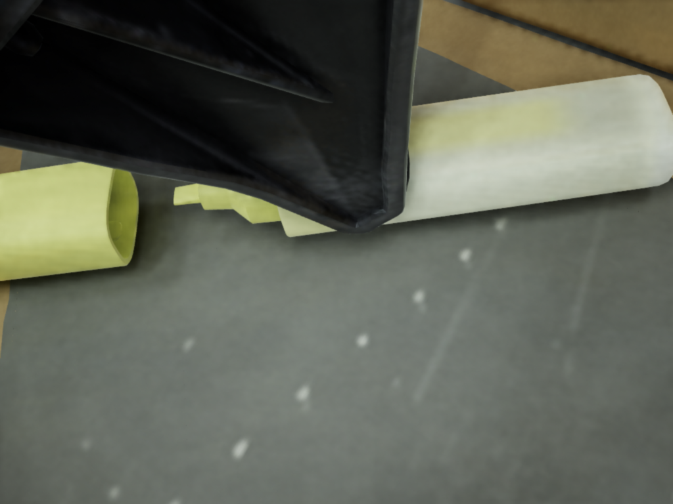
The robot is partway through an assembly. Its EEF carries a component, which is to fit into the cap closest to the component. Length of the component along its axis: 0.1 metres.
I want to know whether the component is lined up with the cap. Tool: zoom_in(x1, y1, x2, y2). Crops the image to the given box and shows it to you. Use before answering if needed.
zoom_in(40, 120, 230, 310)
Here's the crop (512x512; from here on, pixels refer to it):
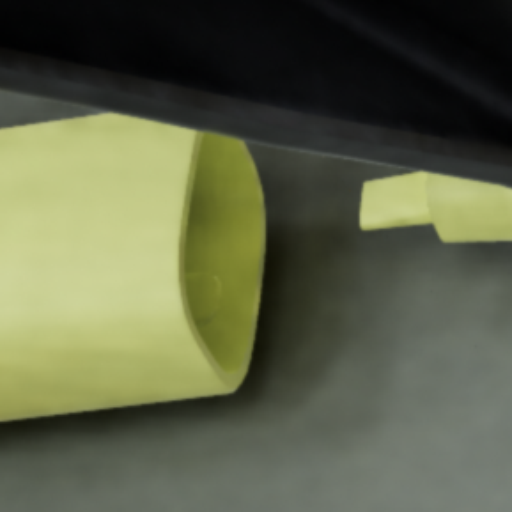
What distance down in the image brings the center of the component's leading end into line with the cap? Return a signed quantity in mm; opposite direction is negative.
1.5
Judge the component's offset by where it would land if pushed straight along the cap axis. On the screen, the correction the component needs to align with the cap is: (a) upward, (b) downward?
(b) downward
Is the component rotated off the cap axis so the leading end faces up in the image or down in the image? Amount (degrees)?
0 degrees
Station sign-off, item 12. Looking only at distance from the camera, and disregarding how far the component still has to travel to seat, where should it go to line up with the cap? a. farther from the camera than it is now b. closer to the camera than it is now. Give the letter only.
a
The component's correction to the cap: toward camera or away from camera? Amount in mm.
Away from camera, 0.9 mm.
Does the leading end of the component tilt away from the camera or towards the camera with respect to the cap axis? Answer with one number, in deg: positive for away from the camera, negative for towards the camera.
1
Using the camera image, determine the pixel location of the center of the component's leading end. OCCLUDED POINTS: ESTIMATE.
(363, 205)
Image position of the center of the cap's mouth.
(224, 243)
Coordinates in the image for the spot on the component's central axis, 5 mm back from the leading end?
(426, 197)
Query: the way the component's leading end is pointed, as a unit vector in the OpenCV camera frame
[-0.99, 0.13, 0.10]
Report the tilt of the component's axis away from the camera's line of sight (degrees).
73 degrees
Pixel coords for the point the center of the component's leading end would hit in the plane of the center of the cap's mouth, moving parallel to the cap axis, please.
(217, 225)
